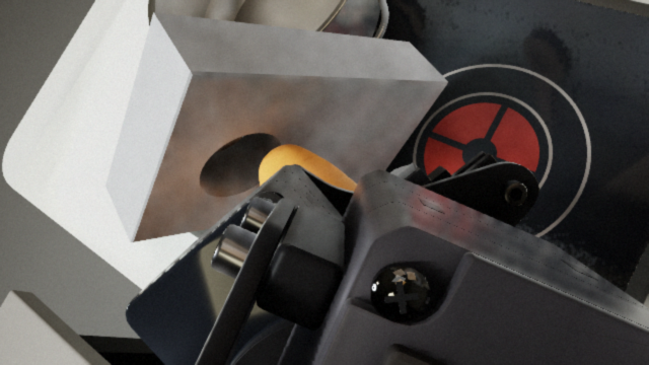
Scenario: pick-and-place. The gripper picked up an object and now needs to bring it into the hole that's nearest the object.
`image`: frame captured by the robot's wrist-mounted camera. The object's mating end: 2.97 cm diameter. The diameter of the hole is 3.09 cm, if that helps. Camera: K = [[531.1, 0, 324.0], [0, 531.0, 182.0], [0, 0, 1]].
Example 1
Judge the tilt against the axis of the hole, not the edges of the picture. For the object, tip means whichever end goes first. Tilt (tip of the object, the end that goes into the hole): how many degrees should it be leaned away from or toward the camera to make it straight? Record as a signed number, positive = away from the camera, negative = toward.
18.3°
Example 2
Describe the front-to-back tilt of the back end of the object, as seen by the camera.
Leaning away from the camera
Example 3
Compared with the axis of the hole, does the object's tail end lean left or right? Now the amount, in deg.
right, 3.9 degrees
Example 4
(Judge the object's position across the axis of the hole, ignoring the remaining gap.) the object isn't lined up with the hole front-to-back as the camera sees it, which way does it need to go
back, away from the camera
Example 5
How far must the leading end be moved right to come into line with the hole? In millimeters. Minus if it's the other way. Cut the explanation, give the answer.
-11
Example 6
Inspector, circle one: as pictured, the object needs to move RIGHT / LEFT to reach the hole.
Left
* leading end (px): [271, 151]
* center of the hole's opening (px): [242, 166]
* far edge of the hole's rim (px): [255, 185]
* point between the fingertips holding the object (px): [348, 246]
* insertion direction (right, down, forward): [-0.51, -0.72, 0.46]
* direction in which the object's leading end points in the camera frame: [-0.60, -0.79, 0.16]
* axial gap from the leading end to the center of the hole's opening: 3 mm
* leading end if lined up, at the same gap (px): [246, 172]
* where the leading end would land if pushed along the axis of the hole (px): [267, 145]
